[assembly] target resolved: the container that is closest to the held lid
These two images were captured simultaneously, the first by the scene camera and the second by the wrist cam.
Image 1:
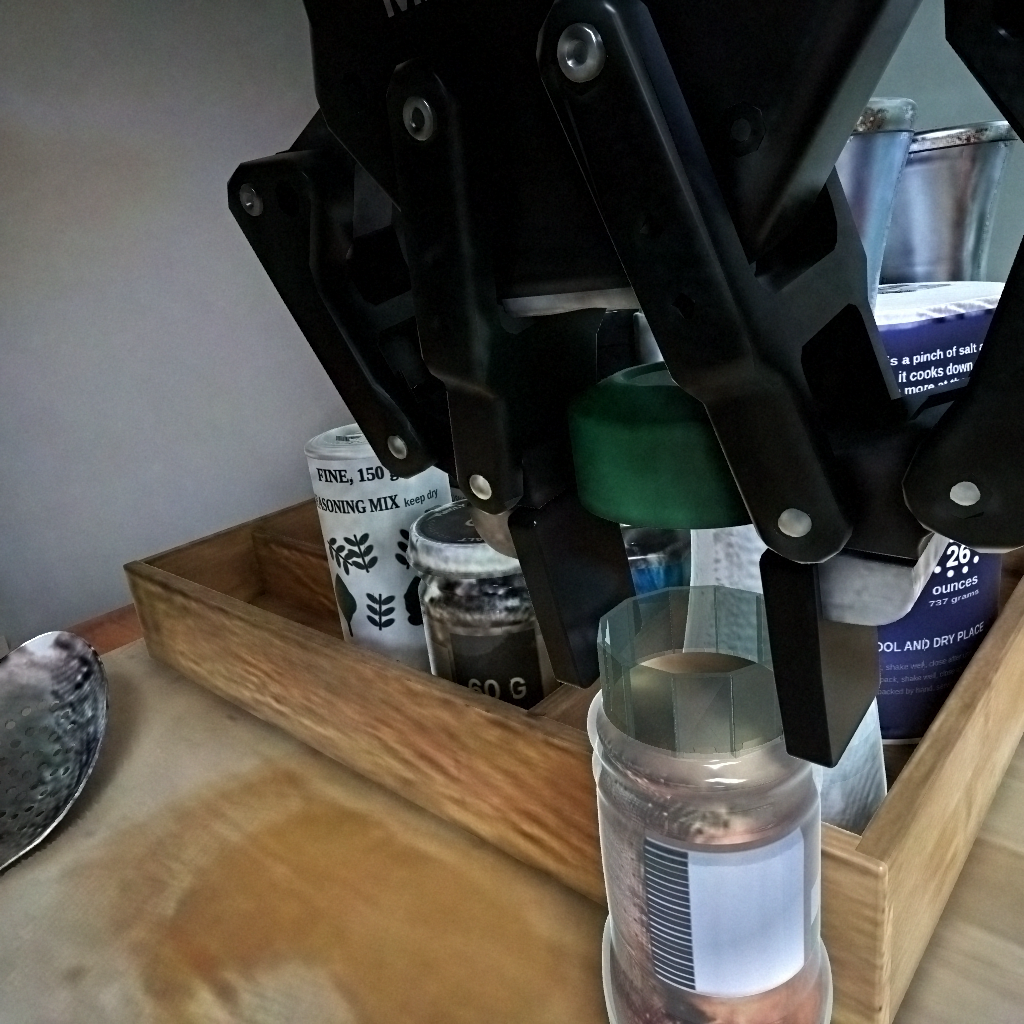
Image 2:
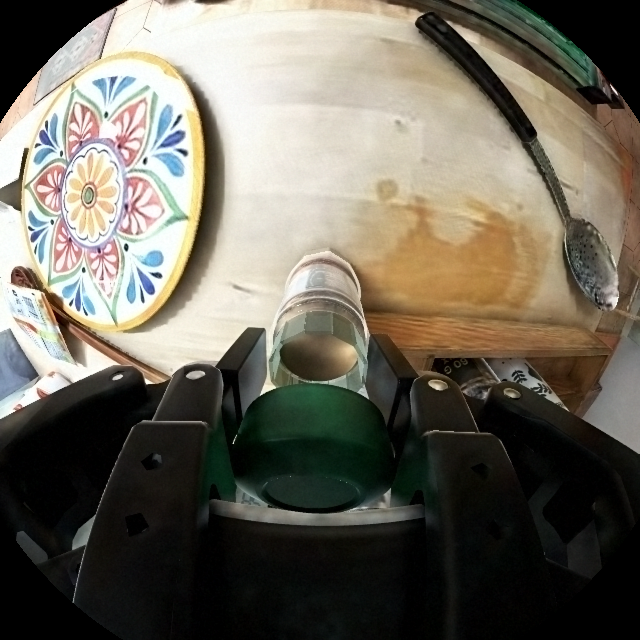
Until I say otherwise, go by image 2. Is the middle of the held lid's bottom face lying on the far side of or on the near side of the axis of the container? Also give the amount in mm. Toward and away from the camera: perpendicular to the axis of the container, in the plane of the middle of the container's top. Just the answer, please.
3 mm to the far side

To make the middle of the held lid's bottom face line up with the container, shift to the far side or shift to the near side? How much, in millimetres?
3 mm to the near side

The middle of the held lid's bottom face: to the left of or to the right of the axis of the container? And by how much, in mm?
0 mm
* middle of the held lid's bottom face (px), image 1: (698, 488)
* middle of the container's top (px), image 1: (696, 626)
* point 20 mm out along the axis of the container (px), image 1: (690, 517)
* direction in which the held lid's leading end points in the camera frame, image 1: [0.12, 0.94, 0.31]
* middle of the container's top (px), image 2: (318, 373)
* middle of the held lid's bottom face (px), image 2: (313, 434)
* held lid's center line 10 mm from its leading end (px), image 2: (312, 464)
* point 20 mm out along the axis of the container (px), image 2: (316, 417)
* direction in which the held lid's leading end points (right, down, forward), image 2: [0.02, -0.46, 0.89]
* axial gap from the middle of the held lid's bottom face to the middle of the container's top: 24 mm
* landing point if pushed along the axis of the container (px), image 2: (316, 379)
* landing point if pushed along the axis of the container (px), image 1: (705, 620)
